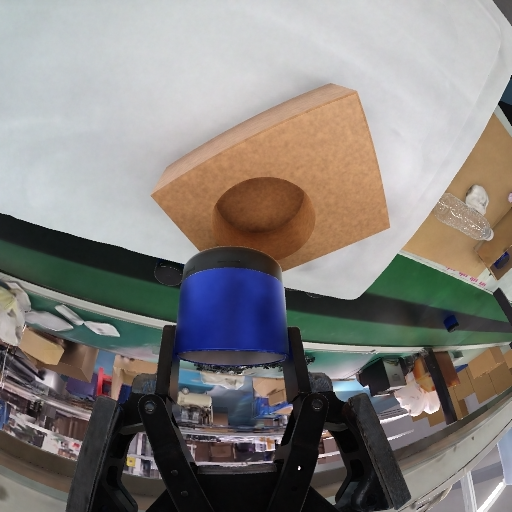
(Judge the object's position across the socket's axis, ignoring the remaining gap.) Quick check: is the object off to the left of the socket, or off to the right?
It's off to the left.
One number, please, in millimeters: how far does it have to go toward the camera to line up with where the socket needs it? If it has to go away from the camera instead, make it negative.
+21.0 mm
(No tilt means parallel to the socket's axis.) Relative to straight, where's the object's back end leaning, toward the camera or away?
It's leaning away from the camera.
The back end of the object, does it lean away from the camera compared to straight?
Yes
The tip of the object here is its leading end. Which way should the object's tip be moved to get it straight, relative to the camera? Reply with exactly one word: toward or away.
away
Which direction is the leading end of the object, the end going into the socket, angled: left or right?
right
